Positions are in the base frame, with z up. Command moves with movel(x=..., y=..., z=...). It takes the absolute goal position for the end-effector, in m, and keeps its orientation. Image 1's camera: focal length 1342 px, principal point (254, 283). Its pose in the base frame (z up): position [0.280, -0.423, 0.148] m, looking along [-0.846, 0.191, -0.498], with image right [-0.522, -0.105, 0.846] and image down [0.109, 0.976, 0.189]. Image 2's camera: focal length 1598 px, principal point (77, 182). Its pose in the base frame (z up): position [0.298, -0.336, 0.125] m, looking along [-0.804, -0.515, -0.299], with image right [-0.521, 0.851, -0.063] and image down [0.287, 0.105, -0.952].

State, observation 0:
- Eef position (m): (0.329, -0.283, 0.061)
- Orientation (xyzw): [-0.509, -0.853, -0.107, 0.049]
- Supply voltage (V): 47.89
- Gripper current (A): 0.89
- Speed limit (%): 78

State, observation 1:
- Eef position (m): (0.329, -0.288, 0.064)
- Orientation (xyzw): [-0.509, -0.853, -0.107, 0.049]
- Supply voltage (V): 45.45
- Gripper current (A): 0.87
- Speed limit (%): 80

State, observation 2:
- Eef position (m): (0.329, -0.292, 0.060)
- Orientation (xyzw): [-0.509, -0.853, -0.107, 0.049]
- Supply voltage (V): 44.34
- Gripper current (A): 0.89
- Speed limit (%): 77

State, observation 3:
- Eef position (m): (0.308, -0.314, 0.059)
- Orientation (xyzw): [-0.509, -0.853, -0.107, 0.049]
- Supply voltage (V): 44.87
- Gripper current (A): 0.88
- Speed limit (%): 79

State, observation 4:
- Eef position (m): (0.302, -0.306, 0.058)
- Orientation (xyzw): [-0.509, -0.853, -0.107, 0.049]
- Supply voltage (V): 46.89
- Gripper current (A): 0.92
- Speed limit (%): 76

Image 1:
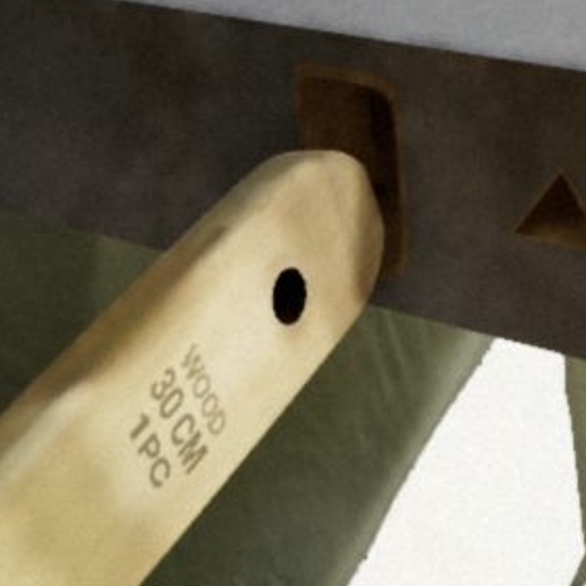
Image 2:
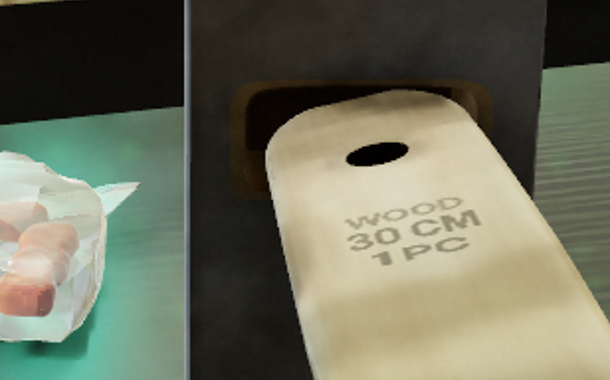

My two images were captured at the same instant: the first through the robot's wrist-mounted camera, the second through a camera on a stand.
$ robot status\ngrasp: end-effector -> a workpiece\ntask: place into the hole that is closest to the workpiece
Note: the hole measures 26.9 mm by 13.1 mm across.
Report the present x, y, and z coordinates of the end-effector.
(0.302, -0.306, 0.058)
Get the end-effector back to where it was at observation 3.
movel(x=0.308, y=-0.314, z=0.059)
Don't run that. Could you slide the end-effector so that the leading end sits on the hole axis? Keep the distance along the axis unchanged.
movel(x=0.301, y=-0.305, z=0.055)
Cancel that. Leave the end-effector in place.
movel(x=0.302, y=-0.306, z=0.058)
